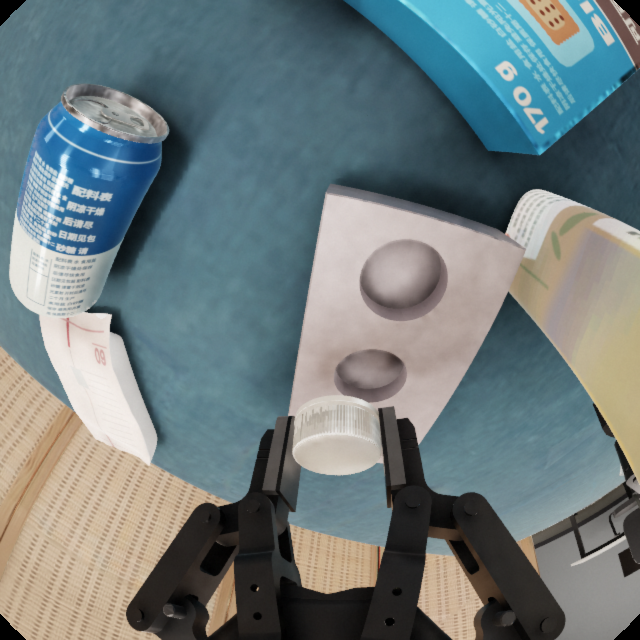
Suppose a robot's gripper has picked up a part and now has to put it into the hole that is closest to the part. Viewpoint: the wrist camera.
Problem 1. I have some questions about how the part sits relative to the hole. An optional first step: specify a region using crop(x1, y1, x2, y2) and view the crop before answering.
crop(210, 260, 470, 520)
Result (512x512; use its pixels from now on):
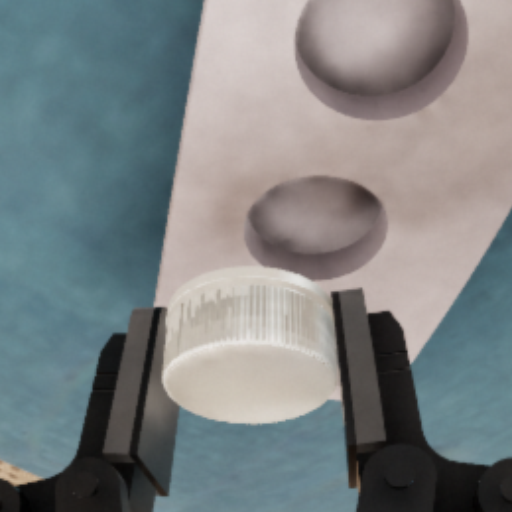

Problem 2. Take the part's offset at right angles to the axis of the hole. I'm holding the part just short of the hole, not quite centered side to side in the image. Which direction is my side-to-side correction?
Rightward.

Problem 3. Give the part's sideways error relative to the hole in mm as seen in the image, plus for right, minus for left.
-15 mm

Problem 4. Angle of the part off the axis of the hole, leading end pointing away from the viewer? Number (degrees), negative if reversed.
-3.0

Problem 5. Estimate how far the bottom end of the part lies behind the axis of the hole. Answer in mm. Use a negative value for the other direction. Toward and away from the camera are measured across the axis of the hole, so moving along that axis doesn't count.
-3

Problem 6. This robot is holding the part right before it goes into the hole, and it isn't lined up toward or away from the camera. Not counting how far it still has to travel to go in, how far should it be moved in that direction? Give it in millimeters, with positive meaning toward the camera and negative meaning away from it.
-3 mm
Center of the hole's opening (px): [315, 232]
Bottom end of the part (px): [251, 319]
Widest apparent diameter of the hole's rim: 144 px
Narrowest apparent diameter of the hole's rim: 104 px
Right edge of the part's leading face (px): [335, 316]
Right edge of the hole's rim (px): [387, 230]
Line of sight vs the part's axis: 54.8 deg
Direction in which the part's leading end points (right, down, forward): [0.06, -0.58, 0.81]
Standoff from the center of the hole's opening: 30 mm
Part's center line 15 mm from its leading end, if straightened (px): [247, 375]
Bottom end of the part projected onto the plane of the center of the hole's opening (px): [256, 225]
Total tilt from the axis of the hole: 3.4 deg
